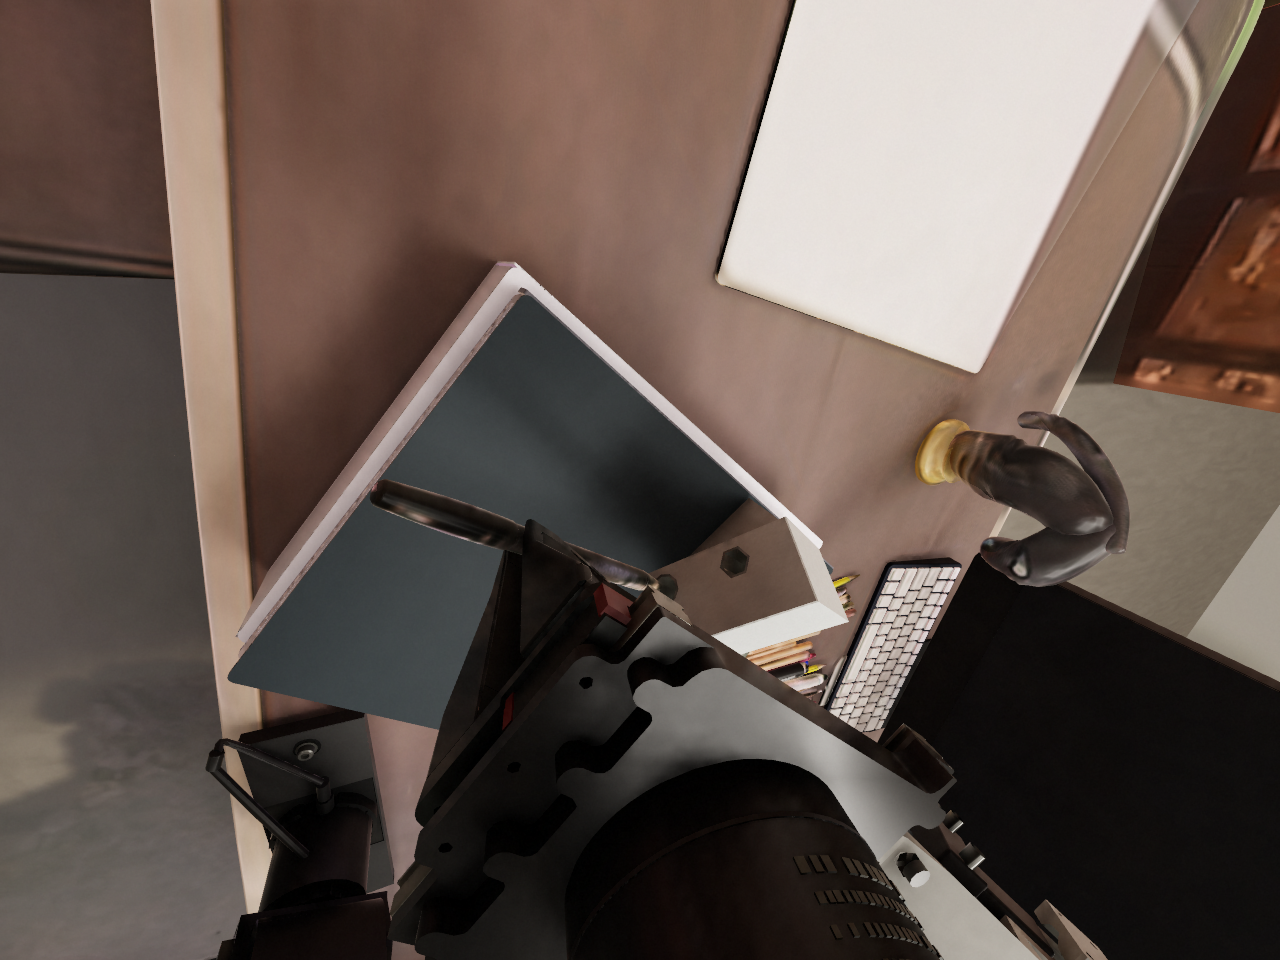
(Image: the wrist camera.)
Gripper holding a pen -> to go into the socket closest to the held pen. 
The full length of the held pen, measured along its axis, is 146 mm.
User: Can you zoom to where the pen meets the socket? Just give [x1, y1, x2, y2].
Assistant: [590, 540, 690, 640]
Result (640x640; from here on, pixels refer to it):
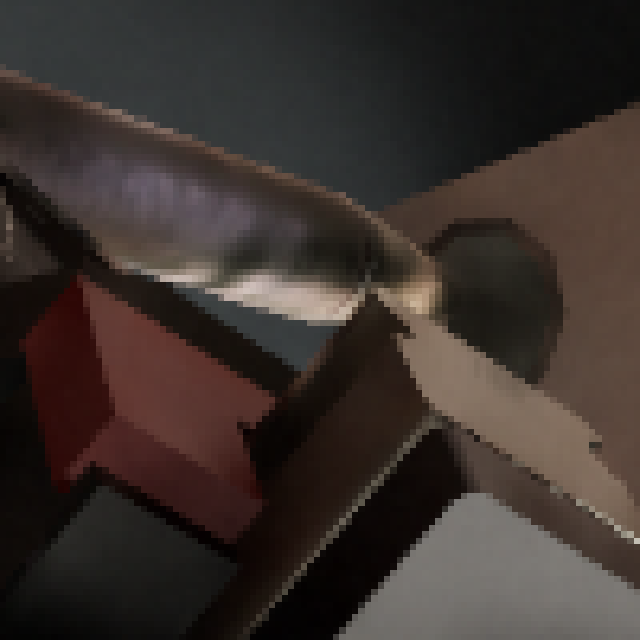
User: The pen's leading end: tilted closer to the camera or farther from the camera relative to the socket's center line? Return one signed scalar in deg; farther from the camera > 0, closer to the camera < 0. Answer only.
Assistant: 1
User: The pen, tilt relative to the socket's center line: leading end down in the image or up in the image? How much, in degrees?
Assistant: Up, 1 degree
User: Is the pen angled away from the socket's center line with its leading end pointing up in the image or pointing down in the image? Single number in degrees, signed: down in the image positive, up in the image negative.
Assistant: -1
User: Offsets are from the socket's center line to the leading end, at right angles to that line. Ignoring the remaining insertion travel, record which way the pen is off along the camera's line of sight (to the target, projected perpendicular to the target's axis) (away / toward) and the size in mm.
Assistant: Away, 2 mm
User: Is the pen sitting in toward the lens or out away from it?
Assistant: out
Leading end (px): (440, 297)
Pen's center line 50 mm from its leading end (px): (49, 164)
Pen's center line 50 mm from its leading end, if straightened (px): (46, 145)
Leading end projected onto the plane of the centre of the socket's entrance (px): (459, 304)
